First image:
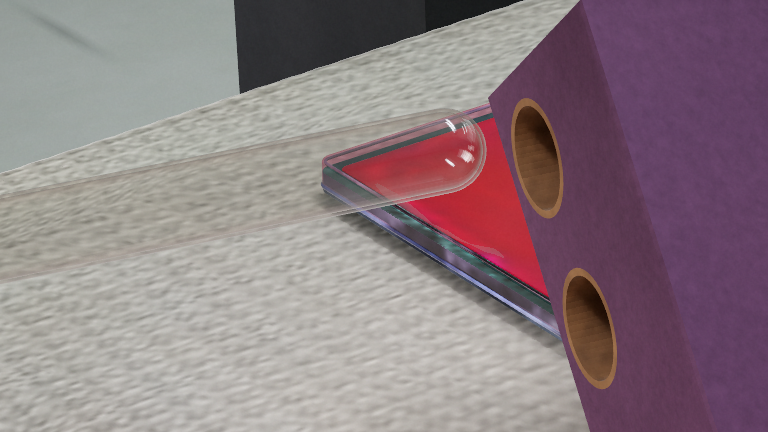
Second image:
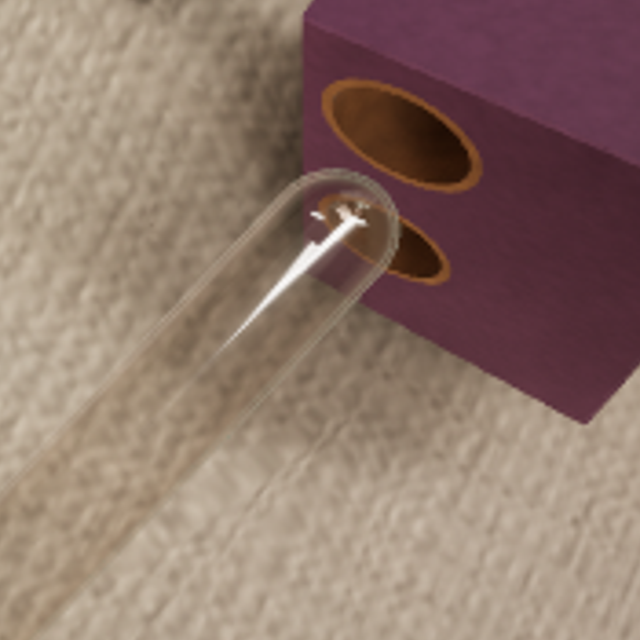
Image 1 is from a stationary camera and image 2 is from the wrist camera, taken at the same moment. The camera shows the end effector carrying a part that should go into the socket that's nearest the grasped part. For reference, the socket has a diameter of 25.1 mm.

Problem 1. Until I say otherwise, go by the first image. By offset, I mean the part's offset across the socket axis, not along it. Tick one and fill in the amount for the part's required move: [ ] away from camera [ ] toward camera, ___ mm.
Away from camera, 1.4 mm
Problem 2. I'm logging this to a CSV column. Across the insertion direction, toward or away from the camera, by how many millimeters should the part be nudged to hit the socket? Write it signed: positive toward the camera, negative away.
-1.4
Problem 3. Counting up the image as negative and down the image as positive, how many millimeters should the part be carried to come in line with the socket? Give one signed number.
+6.2 mm
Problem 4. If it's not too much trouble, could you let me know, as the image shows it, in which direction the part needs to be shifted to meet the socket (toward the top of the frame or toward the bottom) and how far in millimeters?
Toward the bottom of the frame, 6.2 mm
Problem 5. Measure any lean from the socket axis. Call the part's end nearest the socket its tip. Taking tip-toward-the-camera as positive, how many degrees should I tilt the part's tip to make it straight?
-7 degrees
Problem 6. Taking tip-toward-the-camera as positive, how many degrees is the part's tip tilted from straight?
7 degrees
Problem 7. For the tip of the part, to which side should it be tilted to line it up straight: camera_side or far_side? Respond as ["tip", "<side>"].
["tip", "far_side"]
